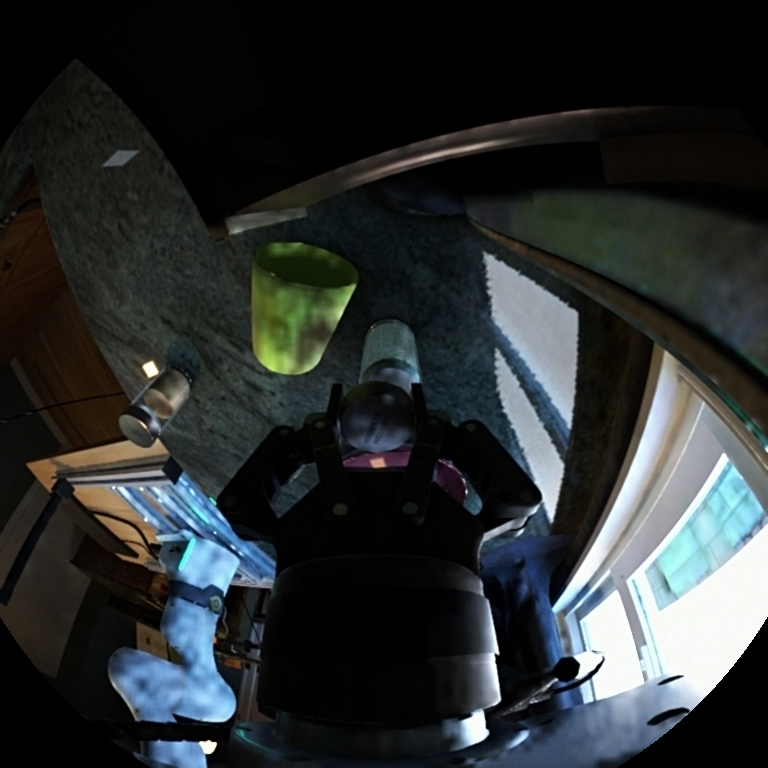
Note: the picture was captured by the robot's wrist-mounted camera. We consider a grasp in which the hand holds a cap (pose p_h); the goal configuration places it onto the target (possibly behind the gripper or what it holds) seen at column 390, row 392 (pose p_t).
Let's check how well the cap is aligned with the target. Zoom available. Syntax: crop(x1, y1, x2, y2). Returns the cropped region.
crop(270, 310, 420, 460)
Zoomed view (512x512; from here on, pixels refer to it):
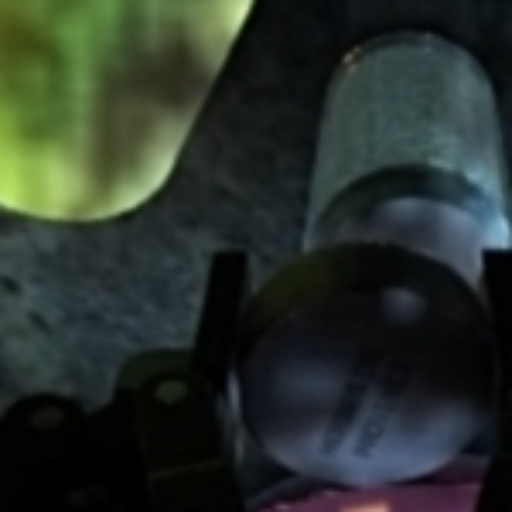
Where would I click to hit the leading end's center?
(364,344)
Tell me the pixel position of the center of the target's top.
(411,281)
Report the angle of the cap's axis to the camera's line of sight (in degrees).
38°
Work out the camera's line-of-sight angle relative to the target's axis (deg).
35°
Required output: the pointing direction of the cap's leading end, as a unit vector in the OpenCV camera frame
[-0.04, -0.55, 0.83]
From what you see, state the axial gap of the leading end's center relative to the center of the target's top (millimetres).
22 mm
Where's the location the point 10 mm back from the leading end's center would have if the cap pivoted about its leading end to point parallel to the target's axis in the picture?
(362,380)
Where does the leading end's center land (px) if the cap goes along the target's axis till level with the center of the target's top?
(368,273)
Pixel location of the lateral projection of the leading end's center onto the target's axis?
(411,352)
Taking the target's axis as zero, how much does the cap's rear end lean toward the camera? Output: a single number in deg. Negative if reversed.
0
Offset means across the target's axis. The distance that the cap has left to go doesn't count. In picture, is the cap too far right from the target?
No
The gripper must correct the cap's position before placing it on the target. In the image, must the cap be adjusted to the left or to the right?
To the right
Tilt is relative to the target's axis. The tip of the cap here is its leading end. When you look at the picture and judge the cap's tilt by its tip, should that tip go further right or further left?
The tip should go further right.
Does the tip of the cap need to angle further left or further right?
Further right
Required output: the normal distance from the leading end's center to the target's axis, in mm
9 mm
